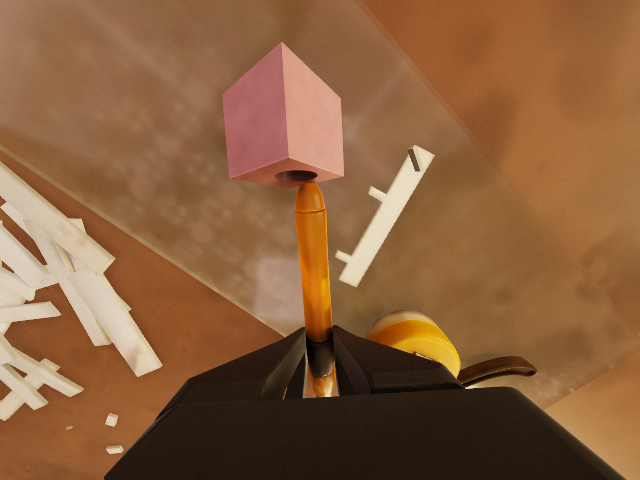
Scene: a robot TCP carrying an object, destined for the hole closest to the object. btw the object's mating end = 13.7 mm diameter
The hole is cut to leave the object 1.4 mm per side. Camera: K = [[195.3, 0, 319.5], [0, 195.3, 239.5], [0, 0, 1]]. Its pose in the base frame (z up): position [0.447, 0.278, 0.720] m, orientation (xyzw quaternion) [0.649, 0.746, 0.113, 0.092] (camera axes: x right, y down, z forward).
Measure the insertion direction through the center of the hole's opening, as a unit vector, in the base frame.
[-0.96, -0.19, -0.22]
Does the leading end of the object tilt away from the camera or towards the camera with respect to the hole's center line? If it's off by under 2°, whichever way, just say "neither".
Towards
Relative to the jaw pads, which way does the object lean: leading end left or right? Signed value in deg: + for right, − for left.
-1
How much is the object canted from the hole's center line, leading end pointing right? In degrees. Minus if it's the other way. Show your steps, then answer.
Leading end at (308, 182)
50 mm back along its center line: (315, 287)
If it were straight, that would be at (314, 300)
The difference has a component of 2.6 px right
At about 2.15 px/mm, that's 2.6 / 2.15 = 1.2 mm
Its back end leans asin(1.2 / 50) = 1° that way, so its leading end points left
So: -1
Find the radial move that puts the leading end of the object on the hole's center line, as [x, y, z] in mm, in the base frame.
[-0.3, -4.4, 5.2]
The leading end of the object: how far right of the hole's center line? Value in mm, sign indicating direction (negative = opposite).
+4.6
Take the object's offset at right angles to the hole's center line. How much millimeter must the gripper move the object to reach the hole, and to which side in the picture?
4.6 mm to the left
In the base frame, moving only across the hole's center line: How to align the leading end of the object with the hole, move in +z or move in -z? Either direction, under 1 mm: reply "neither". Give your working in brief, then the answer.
Move right ≈ -4.6 mm, along [-0.17, 0.98, -0.08]
Move away from the camera ≈ -5.0 mm, along [0.23, -0.03, -0.97]
z: -4.6 × -0.08 + -5.0 × -0.97 = 5.2 mm
So: +z
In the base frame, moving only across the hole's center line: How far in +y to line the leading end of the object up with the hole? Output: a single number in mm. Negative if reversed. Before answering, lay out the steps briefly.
Move right ≈ -4.6 mm, along [-0.17, 0.98, -0.08]
Move away from the camera ≈ -5.0 mm, along [0.23, -0.03, -0.97]
y: -4.6 × 0.98 + -5.0 × -0.03 = -4.4 mm
So: -4.4
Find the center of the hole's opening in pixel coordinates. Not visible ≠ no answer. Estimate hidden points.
(296, 176)
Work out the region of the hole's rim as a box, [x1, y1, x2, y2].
[274, 170, 317, 181]
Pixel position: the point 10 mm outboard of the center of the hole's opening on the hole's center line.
(297, 202)
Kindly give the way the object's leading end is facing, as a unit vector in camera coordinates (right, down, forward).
[-0.06, -0.95, -0.32]
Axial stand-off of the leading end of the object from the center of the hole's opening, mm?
1.5 mm
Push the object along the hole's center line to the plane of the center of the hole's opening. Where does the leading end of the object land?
(308, 179)
